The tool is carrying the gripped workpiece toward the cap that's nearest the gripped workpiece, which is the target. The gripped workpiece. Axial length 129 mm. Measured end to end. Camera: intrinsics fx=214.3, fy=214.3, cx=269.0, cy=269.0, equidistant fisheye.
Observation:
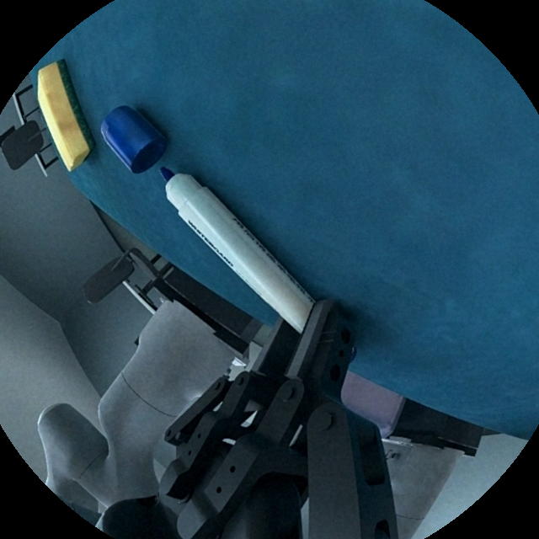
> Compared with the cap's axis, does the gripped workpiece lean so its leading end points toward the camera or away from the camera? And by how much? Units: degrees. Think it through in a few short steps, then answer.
If it were straight, the gripped workpiece would be seen about 67° from end-on
It's seen about 66° from end-on
Its back end leans 67 - 66 = 1° toward the camera, so its leading end points away from the camera
=> Away, 1°
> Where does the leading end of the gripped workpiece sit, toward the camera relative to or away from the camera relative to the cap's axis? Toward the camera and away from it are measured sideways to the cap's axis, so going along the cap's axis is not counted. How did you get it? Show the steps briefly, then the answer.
Leading end at (161, 168), cap at (150, 156)
Gap along the axis ≈ 7.1 mm
Pushed straight in, it lands at (151, 158)
Its miss has a component of 2.3 px away from the camera
Scale that way ≈ 1.02 px/mm
Offset = 2.3 / 1.02 = 2.3 mm
=> Away
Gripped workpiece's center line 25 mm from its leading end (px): (200, 208)
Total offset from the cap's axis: 2.3 mm
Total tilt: 1°
